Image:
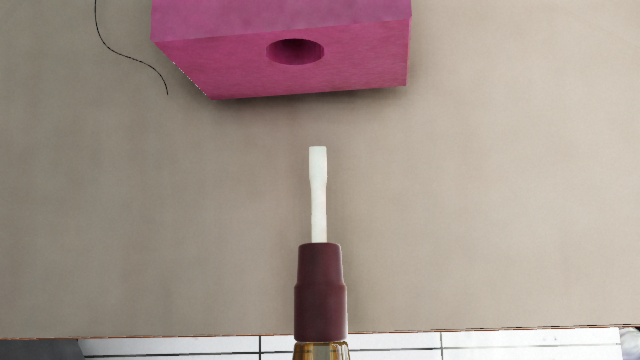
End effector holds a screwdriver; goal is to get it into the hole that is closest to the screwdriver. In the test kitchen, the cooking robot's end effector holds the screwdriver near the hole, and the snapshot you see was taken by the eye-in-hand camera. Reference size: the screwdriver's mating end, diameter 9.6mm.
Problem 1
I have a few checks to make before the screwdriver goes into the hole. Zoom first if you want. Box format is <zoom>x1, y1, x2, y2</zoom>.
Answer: <zoom>140, 0, 490, 350</zoom>
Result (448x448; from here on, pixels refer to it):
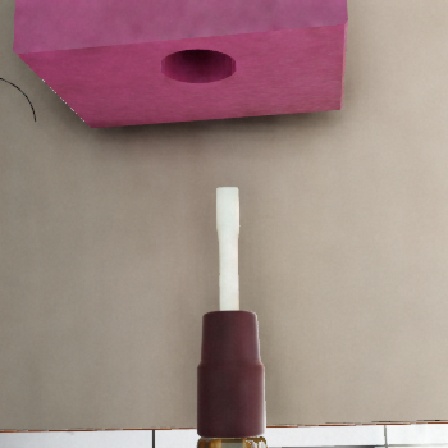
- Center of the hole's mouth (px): (198, 67)
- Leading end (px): (227, 188)
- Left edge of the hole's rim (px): (159, 67)
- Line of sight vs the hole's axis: 65°
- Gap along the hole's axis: 25 mm
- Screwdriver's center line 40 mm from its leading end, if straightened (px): (233, 423)
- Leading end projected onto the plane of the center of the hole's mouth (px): (224, 56)
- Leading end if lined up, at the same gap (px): (200, 194)

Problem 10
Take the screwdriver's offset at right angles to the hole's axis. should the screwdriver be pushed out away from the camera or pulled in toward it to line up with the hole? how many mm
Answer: pushed out away from the camera, 4 mm

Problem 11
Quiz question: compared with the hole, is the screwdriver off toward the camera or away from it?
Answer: Toward it

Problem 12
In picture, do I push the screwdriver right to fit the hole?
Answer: No

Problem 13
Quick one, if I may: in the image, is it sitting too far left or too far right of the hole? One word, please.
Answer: right

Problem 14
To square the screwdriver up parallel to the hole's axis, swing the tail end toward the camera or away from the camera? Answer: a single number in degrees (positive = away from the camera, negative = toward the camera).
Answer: 2

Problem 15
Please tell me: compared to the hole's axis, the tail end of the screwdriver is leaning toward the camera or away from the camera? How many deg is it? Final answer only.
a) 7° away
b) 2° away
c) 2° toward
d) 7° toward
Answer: c
